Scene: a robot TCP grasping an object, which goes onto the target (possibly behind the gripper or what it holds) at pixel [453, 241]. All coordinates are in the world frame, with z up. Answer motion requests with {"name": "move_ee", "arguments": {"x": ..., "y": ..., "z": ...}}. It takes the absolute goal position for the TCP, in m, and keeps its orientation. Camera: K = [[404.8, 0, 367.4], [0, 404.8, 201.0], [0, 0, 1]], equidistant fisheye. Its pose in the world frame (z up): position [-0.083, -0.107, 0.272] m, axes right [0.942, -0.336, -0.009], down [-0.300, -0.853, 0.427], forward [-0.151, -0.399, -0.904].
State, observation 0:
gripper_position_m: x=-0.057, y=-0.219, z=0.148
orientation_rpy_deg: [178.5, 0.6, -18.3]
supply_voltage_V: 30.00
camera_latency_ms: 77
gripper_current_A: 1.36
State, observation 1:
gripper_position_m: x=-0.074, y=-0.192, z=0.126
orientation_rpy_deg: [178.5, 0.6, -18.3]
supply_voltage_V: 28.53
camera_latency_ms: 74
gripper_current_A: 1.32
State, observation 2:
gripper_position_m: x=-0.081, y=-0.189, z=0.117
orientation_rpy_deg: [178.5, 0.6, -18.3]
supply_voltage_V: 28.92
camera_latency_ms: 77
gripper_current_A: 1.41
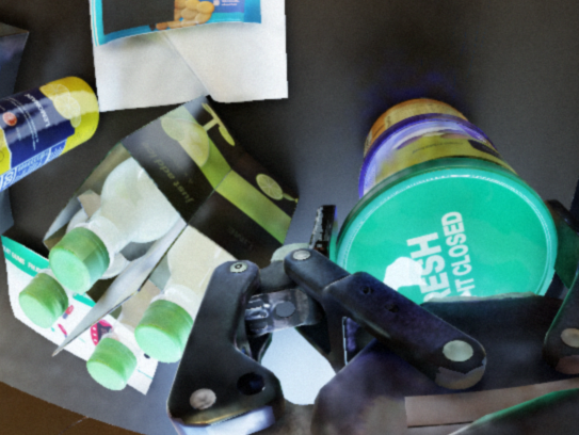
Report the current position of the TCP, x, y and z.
x=-0.081, y=-0.189, z=0.117
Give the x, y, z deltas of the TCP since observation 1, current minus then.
x=-0.007, y=0.003, z=-0.009
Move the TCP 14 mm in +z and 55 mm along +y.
{"name": "move_ee", "arguments": {"x": -0.081, "y": -0.134, "z": 0.131}}
